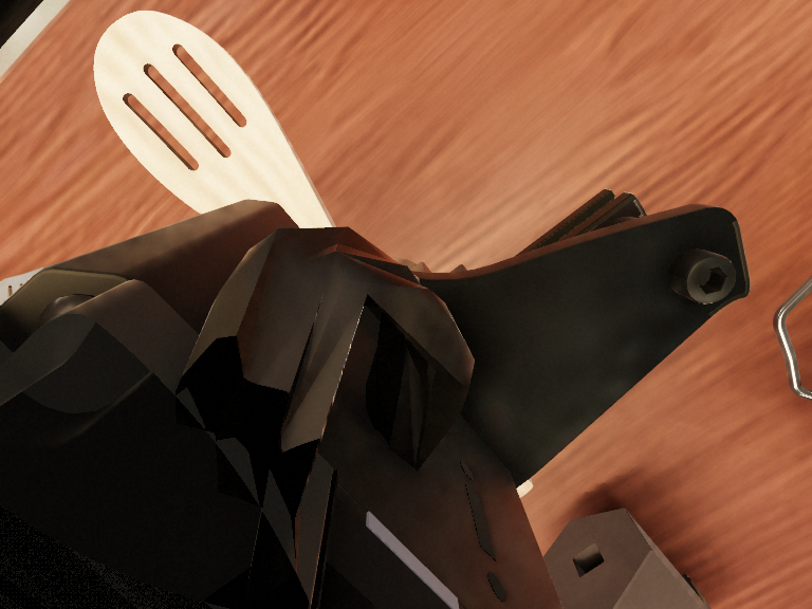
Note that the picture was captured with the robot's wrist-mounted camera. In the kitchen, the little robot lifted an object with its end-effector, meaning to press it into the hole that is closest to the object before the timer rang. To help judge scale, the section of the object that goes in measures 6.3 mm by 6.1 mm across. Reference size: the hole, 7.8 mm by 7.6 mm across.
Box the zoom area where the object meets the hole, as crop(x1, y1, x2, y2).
crop(470, 449, 630, 609)
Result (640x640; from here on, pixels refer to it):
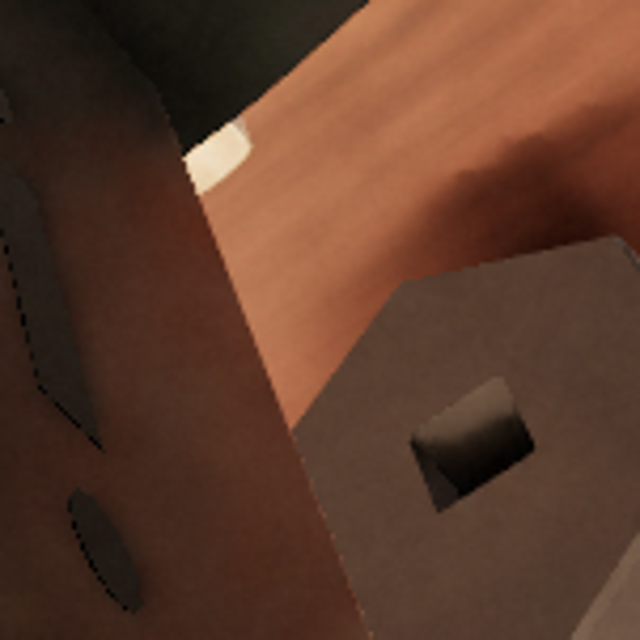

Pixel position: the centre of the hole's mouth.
[469, 442]

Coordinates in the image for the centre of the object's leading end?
[211, 154]

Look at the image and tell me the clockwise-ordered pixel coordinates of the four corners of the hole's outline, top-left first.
[406, 435], [500, 372], [537, 449], [437, 515]

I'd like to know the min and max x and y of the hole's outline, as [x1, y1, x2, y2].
[406, 372, 537, 515]

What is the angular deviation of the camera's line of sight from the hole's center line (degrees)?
53

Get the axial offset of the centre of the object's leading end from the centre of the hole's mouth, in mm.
24.7

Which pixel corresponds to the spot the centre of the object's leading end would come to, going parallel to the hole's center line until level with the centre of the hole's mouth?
[438, 420]

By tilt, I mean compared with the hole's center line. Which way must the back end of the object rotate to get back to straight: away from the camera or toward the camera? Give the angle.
Away from the camera, 8°

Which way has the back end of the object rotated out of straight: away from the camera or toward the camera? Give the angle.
Toward the camera, 8°

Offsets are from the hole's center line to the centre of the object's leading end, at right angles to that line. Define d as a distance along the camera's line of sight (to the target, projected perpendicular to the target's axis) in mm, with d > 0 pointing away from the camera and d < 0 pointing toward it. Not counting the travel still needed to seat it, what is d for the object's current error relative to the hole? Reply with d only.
3.5

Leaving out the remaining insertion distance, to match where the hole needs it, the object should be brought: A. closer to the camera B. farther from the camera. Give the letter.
A
